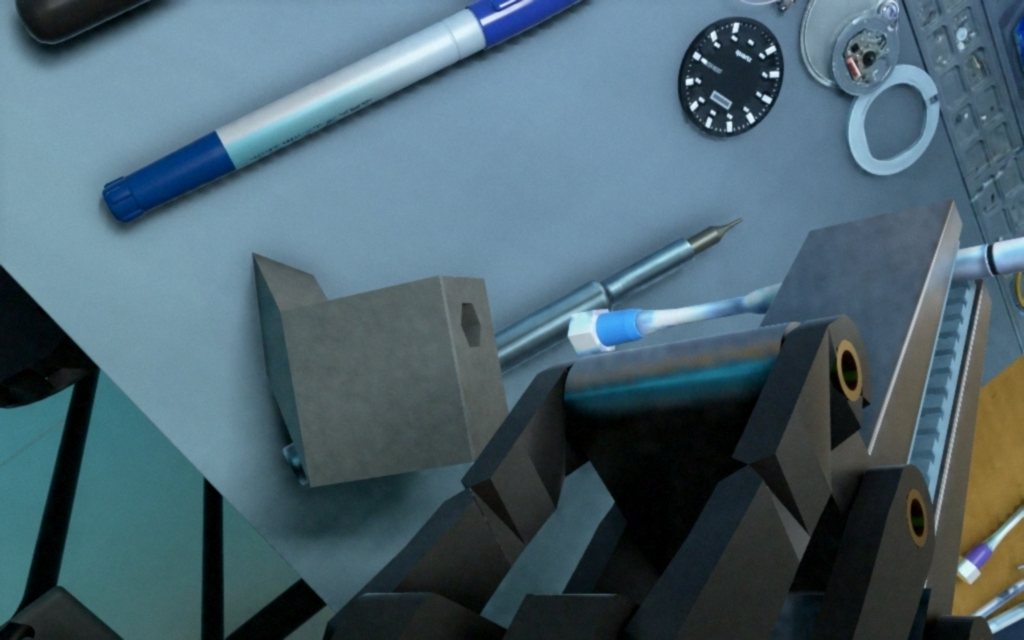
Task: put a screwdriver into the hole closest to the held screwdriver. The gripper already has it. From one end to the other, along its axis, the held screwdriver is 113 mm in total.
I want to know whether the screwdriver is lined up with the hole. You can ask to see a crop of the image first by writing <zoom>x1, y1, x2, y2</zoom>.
<zoom>450, 140, 850, 540</zoom>
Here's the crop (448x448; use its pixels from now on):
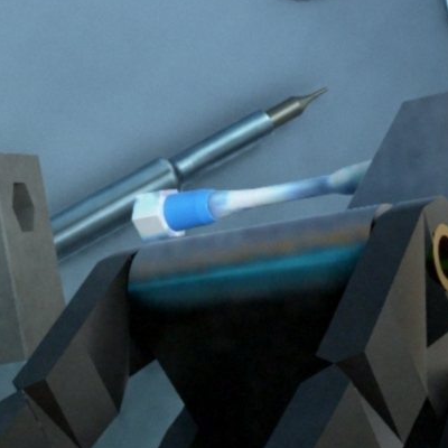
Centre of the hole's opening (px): (23, 207)
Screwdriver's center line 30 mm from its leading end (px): (296, 190)
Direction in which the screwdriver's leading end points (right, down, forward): [-0.77, 0.16, 0.62]
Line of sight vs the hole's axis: 67°
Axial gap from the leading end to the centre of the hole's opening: 22.0 mm
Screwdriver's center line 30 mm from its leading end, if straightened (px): (313, 185)
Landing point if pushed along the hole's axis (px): (33, 239)

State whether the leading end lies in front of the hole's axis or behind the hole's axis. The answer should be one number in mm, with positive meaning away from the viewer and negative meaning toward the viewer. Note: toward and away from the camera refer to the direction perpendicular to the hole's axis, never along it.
1.6

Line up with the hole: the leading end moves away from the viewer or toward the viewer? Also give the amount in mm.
Toward, 1.6 mm

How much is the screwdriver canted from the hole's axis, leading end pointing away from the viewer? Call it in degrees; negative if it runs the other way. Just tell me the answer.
18

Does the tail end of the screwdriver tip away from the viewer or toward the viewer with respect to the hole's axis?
Toward

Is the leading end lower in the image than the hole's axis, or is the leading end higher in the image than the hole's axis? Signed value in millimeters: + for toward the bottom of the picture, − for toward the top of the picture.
6.2

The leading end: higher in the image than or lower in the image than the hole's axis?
Lower

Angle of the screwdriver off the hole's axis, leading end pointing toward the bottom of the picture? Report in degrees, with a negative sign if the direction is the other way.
0
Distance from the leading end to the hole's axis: 6.4 mm
